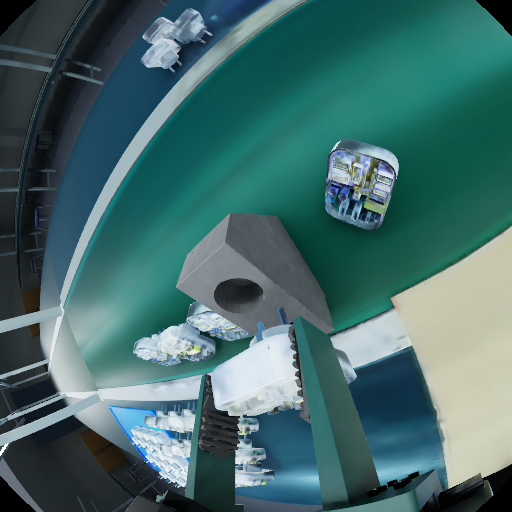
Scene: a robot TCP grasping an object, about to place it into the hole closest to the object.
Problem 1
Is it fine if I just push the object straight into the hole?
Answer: No. Tilt the object's back end 11 deg left and 6 deg closer to the camera, pivoting on its leading end. Move the object 22.0 mm left and 6.5 mm farther from the camera. Then slide it straight in.
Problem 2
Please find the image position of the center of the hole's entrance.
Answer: [239, 297]
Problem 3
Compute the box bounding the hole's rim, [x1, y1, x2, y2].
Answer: [213, 278, 264, 313]
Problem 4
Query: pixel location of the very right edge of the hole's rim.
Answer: [265, 297]
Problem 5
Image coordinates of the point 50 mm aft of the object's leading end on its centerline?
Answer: [290, 382]
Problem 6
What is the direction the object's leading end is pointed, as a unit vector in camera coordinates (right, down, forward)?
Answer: [-0.21, -0.65, 0.73]
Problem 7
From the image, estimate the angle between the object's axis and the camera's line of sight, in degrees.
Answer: 58 deg
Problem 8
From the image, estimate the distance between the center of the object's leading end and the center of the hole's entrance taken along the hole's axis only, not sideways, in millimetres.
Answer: 23.8 mm
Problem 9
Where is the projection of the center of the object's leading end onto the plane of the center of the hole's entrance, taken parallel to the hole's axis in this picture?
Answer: [267, 291]
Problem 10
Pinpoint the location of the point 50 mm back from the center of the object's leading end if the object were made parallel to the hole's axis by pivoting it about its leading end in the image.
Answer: [274, 382]
